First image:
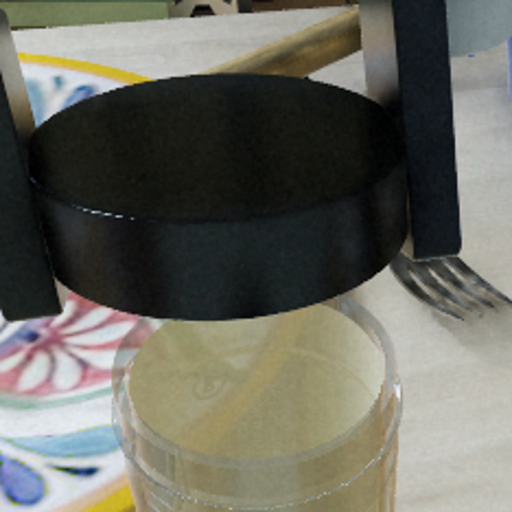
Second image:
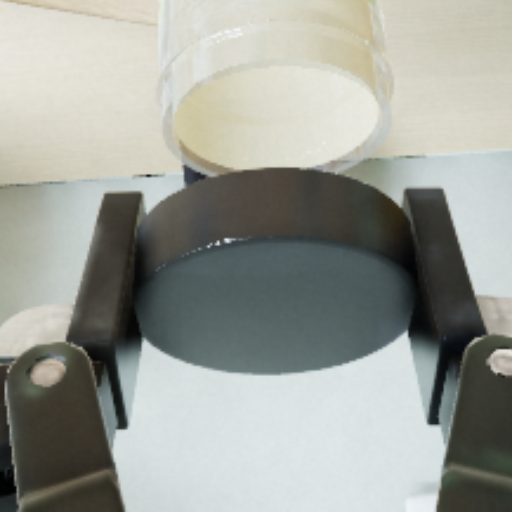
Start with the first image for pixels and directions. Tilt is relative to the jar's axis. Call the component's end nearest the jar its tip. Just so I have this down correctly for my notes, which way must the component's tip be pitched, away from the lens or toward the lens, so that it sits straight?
Away
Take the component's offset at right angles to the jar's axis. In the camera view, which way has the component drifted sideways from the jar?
To the left
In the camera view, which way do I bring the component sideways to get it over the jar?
To the right
